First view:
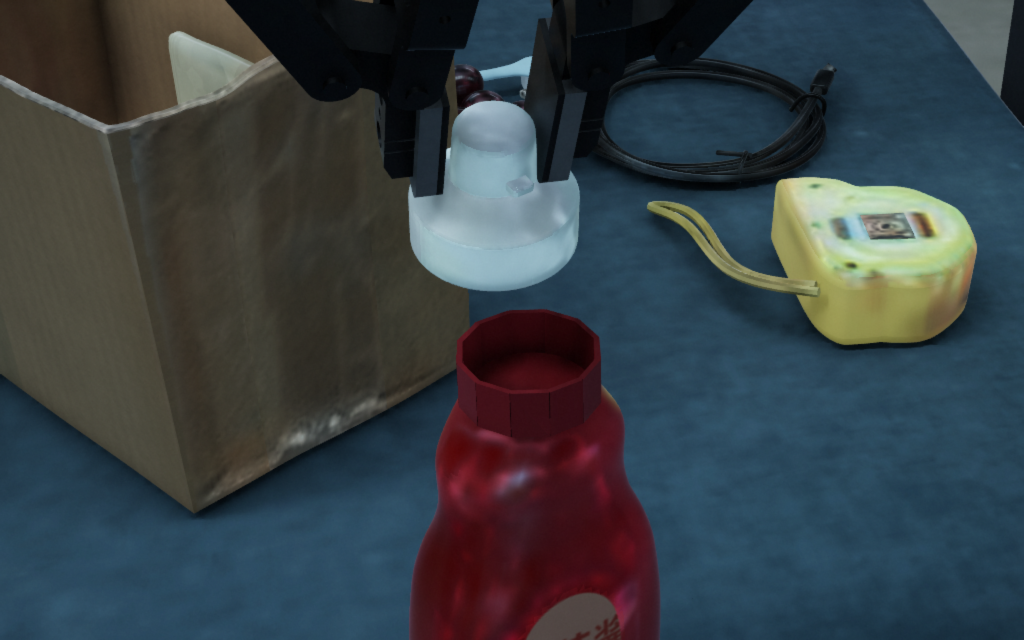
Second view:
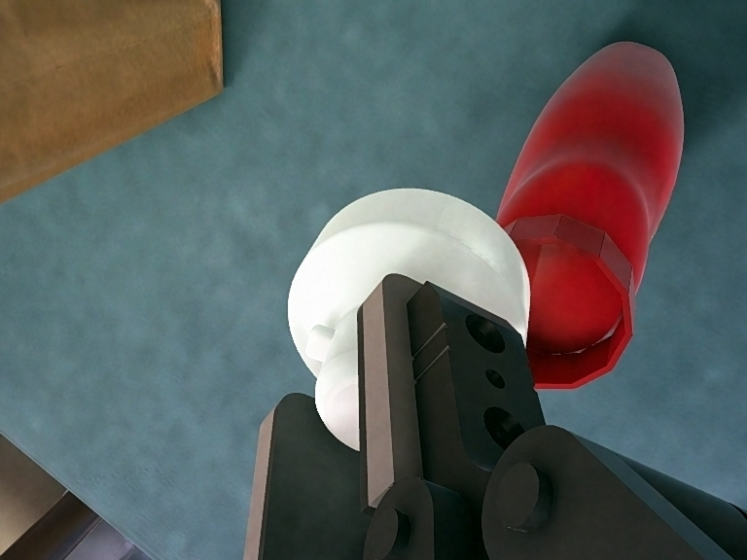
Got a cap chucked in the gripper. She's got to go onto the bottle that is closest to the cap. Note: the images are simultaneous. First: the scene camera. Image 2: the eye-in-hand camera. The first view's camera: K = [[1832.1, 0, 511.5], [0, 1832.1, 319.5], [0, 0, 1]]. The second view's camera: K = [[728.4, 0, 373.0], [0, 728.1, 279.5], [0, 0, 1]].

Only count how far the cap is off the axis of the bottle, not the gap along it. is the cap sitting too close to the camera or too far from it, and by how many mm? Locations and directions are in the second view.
too close to the camera, 4.3 mm
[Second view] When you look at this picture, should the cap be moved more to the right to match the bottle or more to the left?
right
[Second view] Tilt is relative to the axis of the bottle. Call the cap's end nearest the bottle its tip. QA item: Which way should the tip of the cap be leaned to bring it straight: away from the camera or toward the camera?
The tip should be leaned 2° away from the camera.
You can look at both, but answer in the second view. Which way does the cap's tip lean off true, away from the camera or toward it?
Toward
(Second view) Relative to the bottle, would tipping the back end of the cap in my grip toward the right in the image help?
No
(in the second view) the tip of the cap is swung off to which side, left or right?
left
